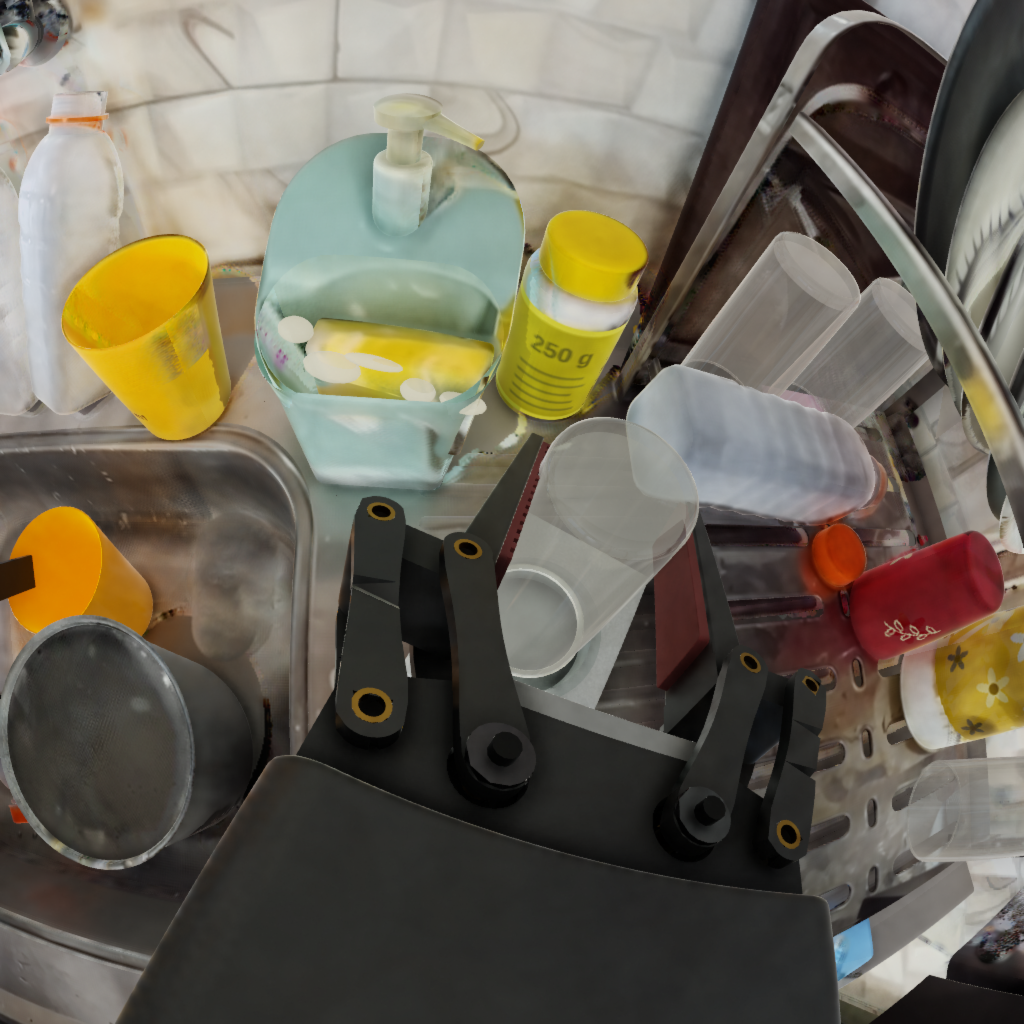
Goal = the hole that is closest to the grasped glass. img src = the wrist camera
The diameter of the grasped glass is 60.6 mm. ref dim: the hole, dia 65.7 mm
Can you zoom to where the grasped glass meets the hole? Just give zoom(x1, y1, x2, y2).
zoom(320, 400, 650, 730)
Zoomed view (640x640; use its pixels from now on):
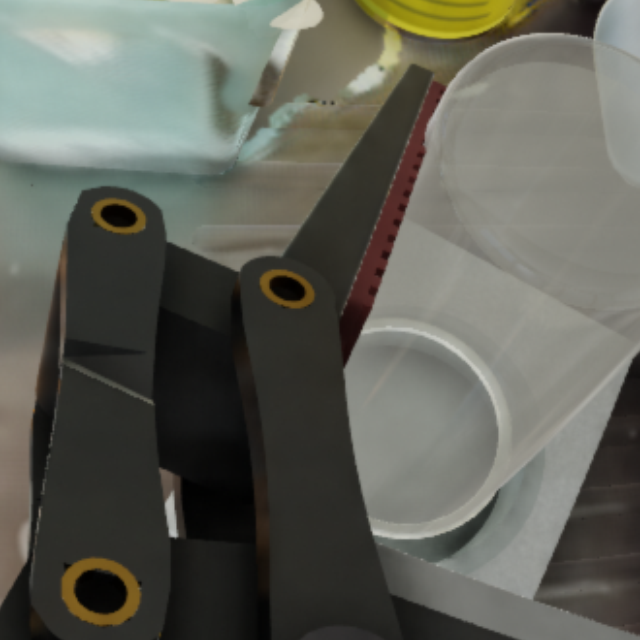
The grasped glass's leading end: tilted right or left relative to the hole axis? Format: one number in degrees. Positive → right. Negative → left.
-1
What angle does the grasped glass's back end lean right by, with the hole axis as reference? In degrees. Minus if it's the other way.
1
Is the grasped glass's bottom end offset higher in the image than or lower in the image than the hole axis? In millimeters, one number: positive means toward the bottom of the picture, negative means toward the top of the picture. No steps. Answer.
-3.0
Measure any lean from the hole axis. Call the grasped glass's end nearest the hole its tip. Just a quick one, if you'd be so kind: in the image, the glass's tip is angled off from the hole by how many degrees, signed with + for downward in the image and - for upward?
+6°
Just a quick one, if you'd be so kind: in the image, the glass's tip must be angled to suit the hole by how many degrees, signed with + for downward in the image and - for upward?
-6°
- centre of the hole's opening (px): (408, 442)
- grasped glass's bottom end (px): (399, 426)
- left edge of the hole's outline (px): (283, 436)
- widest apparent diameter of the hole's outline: 247 px
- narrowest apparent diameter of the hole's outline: 235 px
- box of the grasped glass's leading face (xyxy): [283, 321, 508, 540]
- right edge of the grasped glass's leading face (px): (508, 431)
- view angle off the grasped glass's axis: 23 degrees
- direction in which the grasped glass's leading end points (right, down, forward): [-0.21, 0.50, 0.84]
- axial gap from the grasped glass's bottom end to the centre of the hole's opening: 4.9 mm
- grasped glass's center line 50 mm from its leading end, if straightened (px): (449, 377)
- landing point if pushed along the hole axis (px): (395, 430)
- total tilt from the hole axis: 6 degrees
